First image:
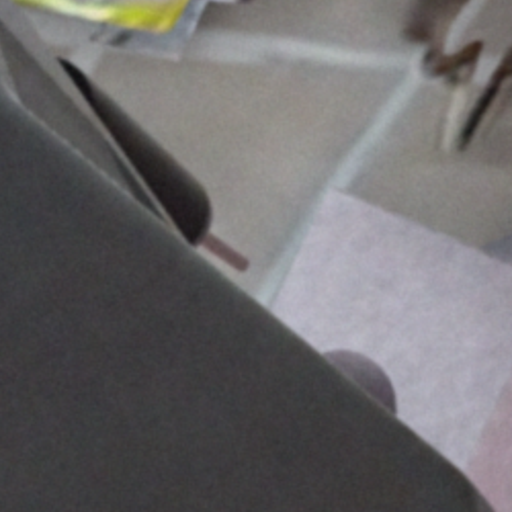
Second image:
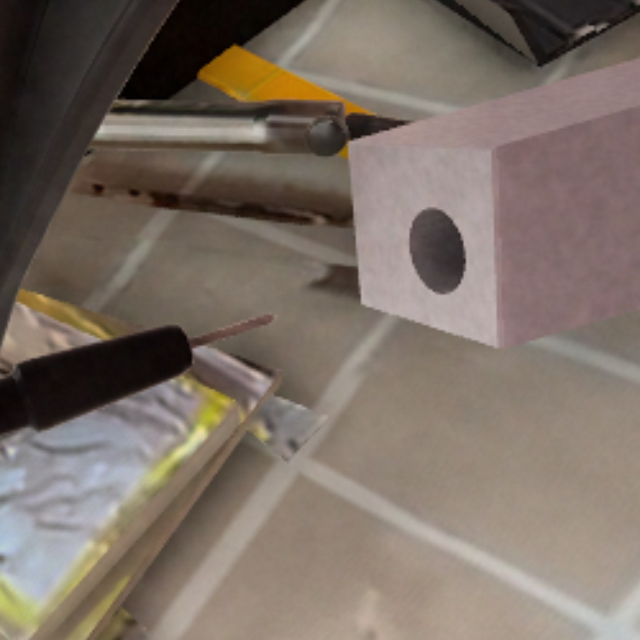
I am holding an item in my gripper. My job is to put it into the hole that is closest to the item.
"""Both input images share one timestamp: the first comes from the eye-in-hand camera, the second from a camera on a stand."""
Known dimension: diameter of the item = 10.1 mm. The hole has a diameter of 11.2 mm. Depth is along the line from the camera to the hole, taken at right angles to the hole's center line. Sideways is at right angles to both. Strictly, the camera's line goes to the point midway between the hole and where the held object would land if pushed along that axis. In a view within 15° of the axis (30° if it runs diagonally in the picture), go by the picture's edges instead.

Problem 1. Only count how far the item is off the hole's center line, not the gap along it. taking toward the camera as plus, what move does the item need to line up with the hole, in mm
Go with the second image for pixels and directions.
+8.8 mm
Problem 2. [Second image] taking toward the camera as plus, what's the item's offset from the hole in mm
-8.8 mm
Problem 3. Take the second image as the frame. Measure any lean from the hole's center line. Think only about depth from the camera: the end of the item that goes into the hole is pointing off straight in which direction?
Toward the camera
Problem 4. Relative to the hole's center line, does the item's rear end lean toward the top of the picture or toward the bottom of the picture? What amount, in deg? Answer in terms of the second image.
2 degrees down
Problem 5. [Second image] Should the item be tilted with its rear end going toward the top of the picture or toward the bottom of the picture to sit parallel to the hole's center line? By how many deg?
2 degrees up
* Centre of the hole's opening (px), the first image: (338, 410)
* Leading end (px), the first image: (249, 269)
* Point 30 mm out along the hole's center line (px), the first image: (194, 343)
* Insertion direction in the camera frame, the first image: [0.48, 0.31, 0.82]
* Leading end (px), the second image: (277, 315)
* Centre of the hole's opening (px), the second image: (436, 251)
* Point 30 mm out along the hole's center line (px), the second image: (211, 316)
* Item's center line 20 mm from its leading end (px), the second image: (137, 362)
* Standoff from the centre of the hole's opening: 17.9 mm
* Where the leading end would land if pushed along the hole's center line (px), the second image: (402, 279)
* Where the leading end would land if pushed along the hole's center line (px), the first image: (329, 314)
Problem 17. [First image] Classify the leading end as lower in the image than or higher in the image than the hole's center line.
Higher
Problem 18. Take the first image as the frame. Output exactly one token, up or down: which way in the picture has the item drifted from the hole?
up
